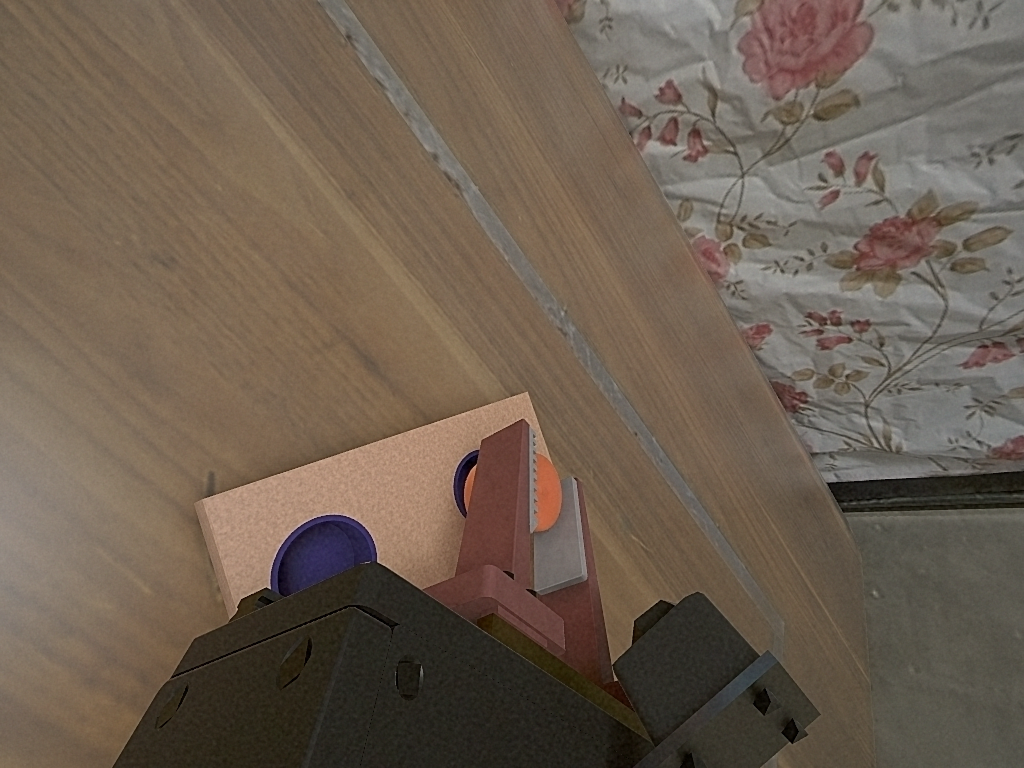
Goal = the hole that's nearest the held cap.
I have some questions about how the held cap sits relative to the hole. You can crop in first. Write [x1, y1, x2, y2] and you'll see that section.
[390, 400, 590, 600]
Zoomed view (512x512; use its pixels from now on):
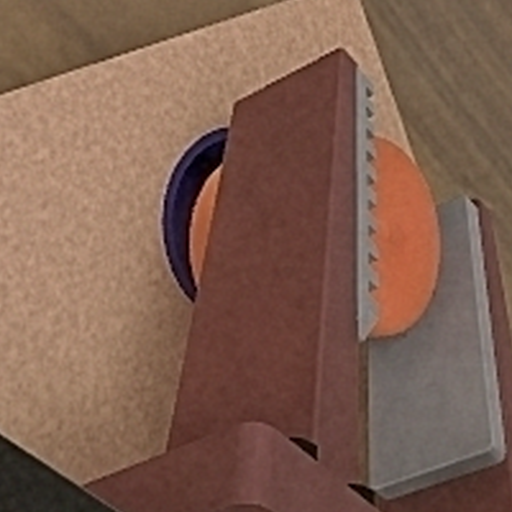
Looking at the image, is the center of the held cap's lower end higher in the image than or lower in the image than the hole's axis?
Lower
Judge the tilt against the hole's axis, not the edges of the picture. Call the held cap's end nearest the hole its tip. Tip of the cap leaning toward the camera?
Yes
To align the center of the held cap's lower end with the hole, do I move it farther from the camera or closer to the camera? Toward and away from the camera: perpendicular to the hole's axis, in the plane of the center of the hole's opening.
Farther
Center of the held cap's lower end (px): (255, 247)
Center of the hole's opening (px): (244, 223)
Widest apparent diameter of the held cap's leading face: 188 px
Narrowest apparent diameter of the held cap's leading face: 125 px
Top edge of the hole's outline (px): (235, 136)
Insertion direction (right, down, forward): [-0.66, 0.26, 0.71]
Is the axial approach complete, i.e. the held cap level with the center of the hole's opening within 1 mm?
No
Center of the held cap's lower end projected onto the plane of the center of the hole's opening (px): (212, 252)
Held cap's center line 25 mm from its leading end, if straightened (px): (371, 234)
